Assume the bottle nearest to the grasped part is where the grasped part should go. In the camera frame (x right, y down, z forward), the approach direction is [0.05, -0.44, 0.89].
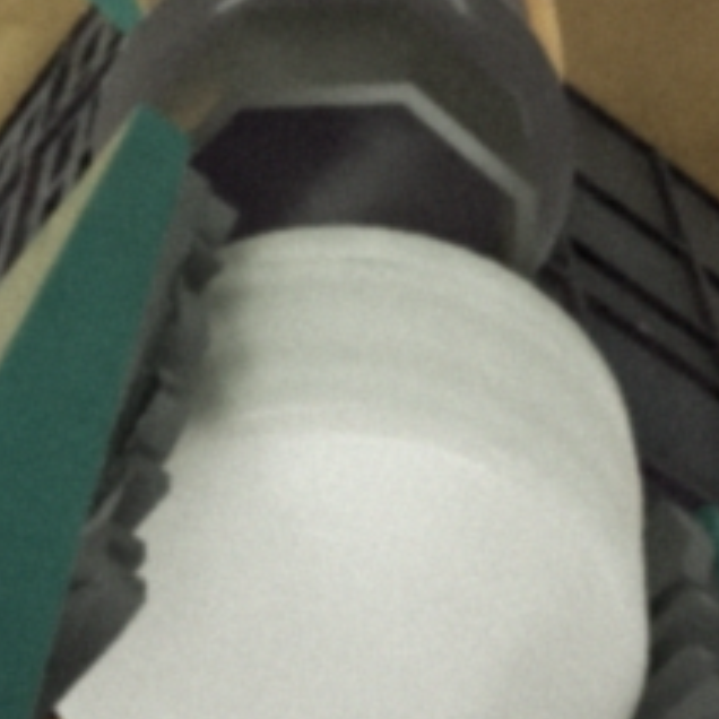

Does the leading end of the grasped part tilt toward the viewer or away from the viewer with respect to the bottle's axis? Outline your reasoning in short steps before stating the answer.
If it were straight, the grasped part would be seen about 36° from end-on
It's seen about 39° from end-on
Its tail end leans 39 - 36 = 3° away from the viewer, so its leading end points toward the viewer
Answer: Toward
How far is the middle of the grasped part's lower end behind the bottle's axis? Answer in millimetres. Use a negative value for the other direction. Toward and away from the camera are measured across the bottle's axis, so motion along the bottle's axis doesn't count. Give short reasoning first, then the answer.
Leading end at (353, 457), bottle at (331, 275)
Gap along the axis ≈ 11.8 mm
Pushed straight on, it lands at (354, 362)
Its miss has a component of 85.9 px away from the viewer
Scale that way ≈ 11.88 px/mm
Offset = 85.9 / 11.88 = 7.2 mm
Answer: +7.2
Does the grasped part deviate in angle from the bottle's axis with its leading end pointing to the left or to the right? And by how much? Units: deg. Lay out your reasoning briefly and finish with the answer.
Leading end at (353, 457)
10 mm back along its center line: (341, 558)
If it were straight, that would be at (352, 552)
The difference has a component of 11.1 px to the left
At about 16.11 px/mm, that's 11.1 / 16.11 = 0.7 mm
Its tail end leans asin(0.7 / 10) = 4° that way, so its leading end points to the right
Answer: Right, 4°
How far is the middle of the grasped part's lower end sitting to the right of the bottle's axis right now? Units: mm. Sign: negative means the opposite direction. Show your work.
Leading end at (353, 457), bottle at (331, 275)
Gap along the axis ≈ 11.8 mm
Pushed straight on, it lands at (354, 362)
Its miss has a component of 24.6 px to the right
Scale that way ≈ 13.84 px/mm
Offset = 24.6 / 13.84 = 1.8 mm
Answer: +1.8
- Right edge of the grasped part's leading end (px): (631, 476)
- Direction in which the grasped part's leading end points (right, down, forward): [0.11, -0.49, 0.87]
